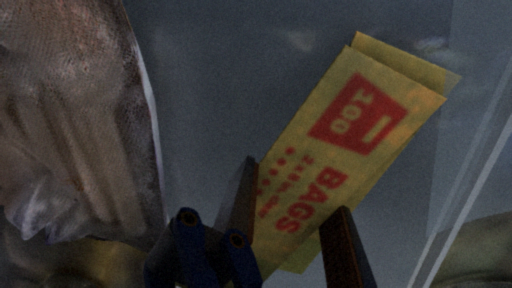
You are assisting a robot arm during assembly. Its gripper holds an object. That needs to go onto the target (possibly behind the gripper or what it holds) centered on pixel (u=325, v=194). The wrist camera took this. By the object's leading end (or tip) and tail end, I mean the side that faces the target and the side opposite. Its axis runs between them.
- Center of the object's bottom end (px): (279, 209)
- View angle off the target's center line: 46.4°
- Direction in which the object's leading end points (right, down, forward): [0.05, -0.52, 0.85]
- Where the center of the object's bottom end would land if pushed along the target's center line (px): (281, 184)
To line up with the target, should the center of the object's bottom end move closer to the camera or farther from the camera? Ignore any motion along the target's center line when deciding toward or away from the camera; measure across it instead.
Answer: Farther
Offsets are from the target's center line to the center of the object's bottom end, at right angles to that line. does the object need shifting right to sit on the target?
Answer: yes
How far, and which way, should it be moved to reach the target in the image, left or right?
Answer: 27 mm right
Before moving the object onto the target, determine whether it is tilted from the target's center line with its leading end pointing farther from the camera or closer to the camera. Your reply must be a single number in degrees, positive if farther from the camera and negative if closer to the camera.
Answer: 6.4
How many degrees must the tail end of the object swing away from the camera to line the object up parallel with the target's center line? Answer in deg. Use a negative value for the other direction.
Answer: 6.4
